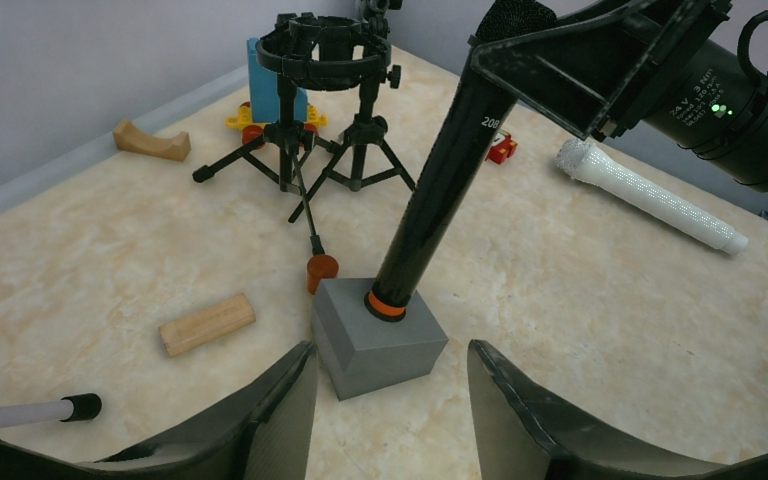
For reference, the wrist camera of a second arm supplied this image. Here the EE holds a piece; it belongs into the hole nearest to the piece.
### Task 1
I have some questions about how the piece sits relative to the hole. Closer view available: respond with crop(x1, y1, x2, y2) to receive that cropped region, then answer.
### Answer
crop(310, 190, 480, 360)
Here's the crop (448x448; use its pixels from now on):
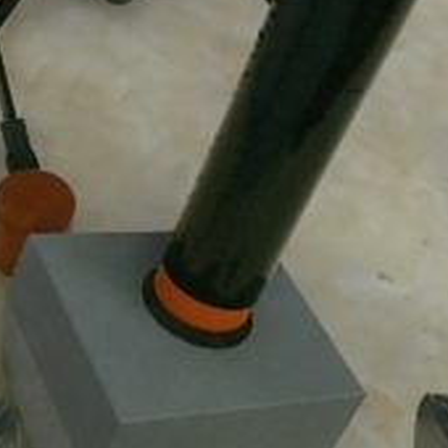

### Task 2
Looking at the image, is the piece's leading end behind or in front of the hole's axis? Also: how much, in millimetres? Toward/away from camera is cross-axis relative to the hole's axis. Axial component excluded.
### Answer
behind, 1.7 mm

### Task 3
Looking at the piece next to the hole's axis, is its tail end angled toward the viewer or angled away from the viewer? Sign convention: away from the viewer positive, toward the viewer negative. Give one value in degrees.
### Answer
4

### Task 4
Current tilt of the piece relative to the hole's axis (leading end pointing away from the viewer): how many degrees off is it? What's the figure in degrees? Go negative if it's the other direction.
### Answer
-4
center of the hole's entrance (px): x=197, y=305
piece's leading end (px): x=200, y=298
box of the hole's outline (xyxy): [141, 263, 252, 349]
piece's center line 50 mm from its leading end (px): x=260, y=172
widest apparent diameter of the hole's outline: 119 px
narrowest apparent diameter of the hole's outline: 74 px
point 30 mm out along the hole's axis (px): x=233, y=234
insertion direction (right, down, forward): [-0.36, 0.77, 0.52]
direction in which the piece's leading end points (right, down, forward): [-0.36, 0.81, 0.47]
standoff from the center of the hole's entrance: 1.4 mm
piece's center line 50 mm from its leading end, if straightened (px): x=260, y=178
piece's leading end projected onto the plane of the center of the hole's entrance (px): x=198, y=301
